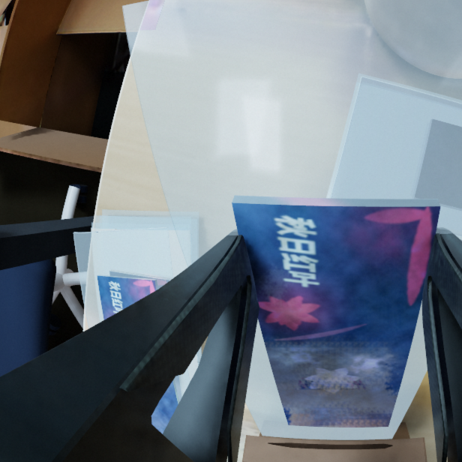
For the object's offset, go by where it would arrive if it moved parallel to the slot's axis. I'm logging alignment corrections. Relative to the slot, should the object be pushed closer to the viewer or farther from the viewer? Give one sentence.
It should be pushed farther from the viewer.
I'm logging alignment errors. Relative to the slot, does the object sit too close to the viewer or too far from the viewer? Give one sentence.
It sits too close to the viewer.
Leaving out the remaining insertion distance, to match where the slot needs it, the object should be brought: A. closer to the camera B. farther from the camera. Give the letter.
B
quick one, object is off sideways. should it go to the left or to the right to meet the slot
to the right
